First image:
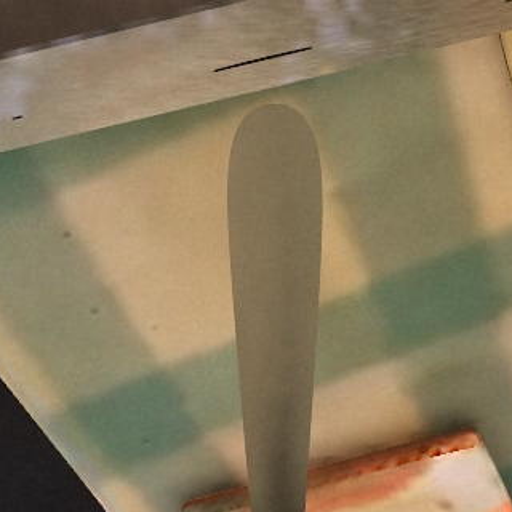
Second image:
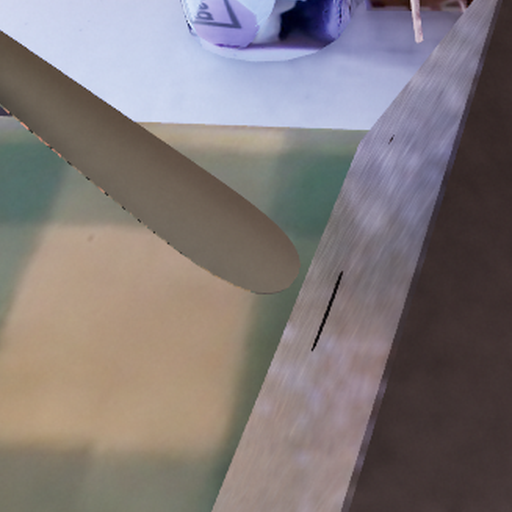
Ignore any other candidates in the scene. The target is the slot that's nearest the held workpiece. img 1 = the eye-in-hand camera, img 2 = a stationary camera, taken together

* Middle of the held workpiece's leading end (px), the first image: (273, 103)
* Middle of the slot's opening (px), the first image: (262, 59)
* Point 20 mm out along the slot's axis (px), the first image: (291, 182)
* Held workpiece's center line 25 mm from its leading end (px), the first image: (275, 261)
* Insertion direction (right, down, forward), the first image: [-0.23, -0.97, -0.11]
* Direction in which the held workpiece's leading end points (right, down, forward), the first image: [-0.01, -0.98, -0.21]
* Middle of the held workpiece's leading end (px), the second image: (293, 280)
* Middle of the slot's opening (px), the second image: (328, 308)
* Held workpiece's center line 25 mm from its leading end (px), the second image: (163, 189)
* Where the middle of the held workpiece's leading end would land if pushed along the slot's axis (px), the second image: (335, 302)
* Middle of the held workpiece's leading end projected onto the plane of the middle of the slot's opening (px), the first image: (262, 55)
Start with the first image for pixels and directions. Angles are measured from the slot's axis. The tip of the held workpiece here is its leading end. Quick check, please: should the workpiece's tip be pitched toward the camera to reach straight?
No
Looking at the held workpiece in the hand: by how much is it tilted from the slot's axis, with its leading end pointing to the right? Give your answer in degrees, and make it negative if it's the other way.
13
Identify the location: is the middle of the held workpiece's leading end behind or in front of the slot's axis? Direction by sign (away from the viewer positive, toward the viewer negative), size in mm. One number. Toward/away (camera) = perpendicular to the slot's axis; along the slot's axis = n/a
-2.6
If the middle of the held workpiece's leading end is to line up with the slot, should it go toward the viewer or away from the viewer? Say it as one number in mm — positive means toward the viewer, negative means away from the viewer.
-2.6
